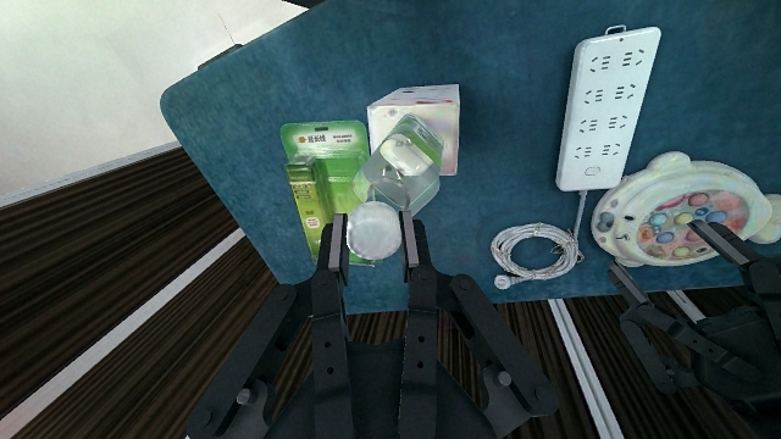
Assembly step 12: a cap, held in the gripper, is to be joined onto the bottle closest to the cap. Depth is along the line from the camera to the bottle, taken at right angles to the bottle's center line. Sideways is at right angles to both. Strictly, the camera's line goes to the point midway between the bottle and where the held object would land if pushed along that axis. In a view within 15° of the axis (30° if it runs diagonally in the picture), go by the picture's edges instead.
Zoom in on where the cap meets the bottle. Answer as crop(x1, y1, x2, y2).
crop(330, 140, 460, 270)
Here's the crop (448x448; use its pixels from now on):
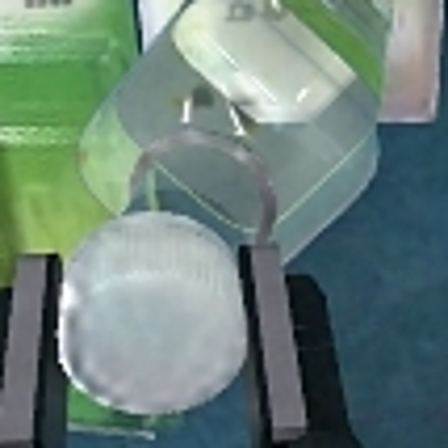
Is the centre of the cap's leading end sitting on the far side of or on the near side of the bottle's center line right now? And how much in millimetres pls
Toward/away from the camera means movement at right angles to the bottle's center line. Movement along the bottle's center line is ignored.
Far side, 1 mm
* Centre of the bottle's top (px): (201, 203)
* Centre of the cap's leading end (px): (152, 285)
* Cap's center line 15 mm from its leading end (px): (153, 340)
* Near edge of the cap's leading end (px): (183, 215)
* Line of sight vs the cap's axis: 38°
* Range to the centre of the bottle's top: 19.1 cm
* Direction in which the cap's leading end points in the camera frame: [-0.06, -0.60, 0.80]
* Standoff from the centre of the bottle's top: 32 mm
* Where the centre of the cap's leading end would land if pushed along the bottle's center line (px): (190, 203)
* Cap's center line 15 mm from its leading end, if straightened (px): (129, 333)
